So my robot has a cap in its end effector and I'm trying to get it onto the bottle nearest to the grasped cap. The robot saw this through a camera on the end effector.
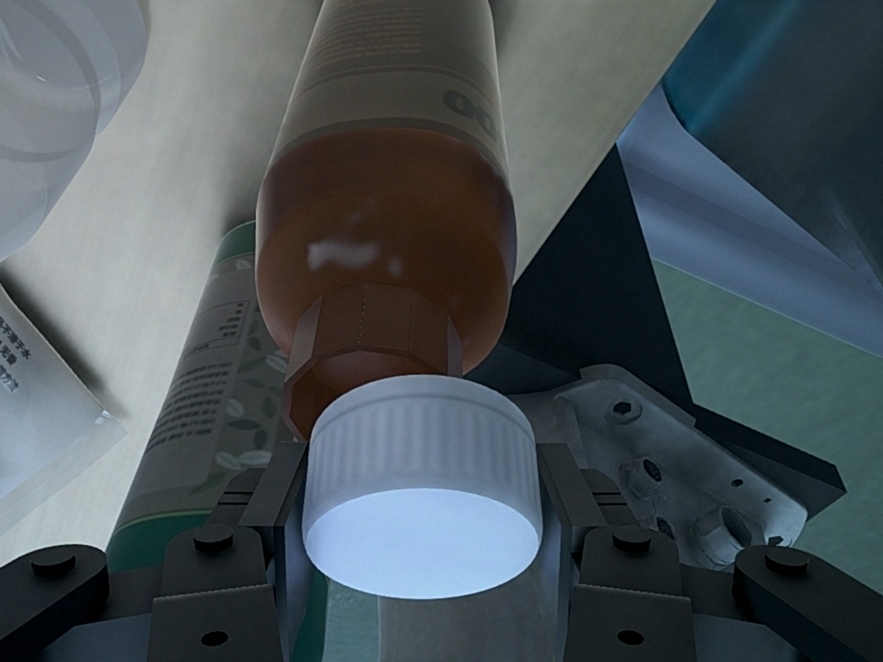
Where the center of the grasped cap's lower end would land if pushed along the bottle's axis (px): (423, 411)
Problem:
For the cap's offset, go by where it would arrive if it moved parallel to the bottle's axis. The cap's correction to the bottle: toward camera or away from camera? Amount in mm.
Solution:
Away from camera, 1.1 mm.
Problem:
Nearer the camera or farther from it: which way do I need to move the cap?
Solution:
Farther from it.
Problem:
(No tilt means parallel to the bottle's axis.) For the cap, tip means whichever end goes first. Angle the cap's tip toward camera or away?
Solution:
away
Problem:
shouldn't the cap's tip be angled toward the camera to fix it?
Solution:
no
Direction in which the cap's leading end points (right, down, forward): [-0.01, -0.75, 0.67]
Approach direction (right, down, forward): [0.01, -0.66, 0.75]
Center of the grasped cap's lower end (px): (422, 439)
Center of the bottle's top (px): (371, 412)
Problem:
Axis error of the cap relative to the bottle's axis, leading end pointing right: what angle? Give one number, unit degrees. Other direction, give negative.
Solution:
-2
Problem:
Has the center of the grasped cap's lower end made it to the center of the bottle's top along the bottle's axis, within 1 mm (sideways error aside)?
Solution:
No
